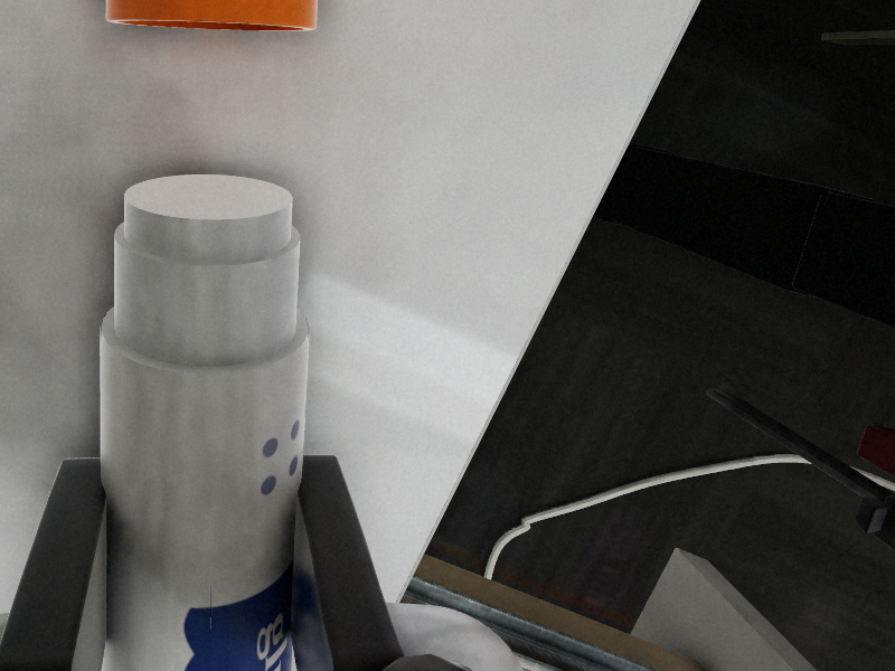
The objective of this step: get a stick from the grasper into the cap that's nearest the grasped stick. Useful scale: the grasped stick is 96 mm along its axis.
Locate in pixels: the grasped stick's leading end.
(209, 194)
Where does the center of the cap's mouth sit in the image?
(211, 26)
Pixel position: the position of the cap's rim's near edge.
(211, 22)
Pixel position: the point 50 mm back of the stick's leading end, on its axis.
(200, 542)
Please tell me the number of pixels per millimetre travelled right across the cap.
7.7
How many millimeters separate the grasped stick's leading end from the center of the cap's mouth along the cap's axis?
21.3 mm
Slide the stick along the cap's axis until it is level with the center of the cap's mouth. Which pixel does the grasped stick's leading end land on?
(214, 24)
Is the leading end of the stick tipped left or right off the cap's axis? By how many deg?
0°
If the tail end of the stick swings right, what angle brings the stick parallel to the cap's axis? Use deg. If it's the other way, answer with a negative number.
0
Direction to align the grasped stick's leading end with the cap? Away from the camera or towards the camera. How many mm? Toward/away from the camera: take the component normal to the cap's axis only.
Can't tell exactly from this view: somewhere between 7.0 mm towards and 10.0 mm away. A closer look or another angle would help.
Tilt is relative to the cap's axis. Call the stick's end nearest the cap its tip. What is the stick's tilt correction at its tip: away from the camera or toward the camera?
The tip needs 4° away from the camera.
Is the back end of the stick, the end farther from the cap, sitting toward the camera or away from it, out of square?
Away from it
